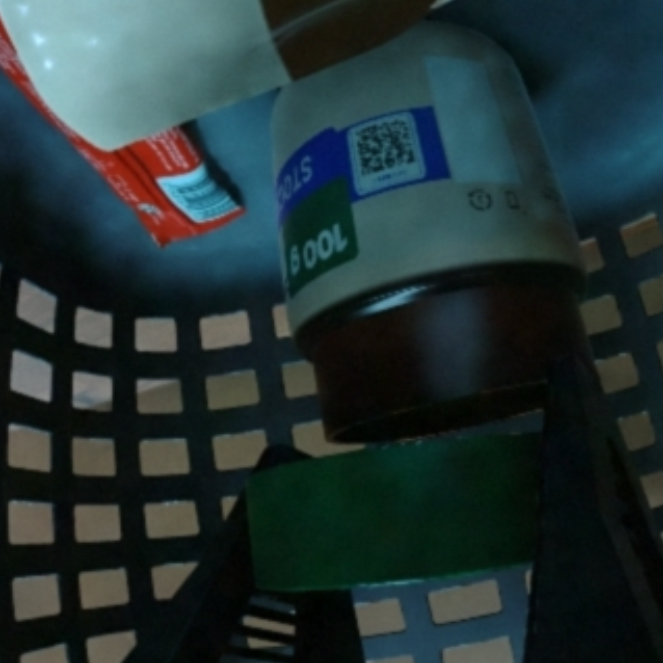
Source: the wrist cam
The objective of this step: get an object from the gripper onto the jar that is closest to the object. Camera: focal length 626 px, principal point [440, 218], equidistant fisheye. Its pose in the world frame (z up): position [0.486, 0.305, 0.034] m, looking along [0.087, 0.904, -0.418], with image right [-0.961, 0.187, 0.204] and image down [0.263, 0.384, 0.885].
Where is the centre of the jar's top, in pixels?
[464, 416]

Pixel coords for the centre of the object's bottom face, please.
[418, 472]

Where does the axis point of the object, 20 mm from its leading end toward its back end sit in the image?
[432, 571]

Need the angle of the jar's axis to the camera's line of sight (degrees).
83.4°

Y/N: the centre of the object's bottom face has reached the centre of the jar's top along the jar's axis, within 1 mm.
no

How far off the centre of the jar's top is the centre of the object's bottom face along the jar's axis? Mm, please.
10.1 mm

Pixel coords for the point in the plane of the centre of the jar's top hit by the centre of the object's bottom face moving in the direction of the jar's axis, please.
[408, 423]

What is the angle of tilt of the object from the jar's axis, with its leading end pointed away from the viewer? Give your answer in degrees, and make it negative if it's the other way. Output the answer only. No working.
5.5

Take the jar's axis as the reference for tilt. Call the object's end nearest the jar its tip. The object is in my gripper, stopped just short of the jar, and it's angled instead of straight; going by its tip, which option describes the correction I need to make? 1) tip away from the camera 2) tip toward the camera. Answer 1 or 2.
2

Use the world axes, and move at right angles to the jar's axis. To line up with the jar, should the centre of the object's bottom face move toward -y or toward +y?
+y

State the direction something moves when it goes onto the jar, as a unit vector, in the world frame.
[0.00, 0.00, -1.00]

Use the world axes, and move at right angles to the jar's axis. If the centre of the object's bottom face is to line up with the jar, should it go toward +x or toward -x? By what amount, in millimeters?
-x, 9.9 mm

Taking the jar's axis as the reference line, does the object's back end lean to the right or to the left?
left

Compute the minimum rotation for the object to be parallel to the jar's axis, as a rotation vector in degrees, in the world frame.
[-6, -3, 0]

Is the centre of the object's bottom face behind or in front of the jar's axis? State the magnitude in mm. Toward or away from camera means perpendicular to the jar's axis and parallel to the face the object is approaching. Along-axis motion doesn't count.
Can't tell exactly from this view: somewhere between 19.0 mm in front and 3.0 mm in front. I'd look again from closer, or from another side.

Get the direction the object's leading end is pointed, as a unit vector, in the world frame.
[-0.05, 0.11, -0.99]
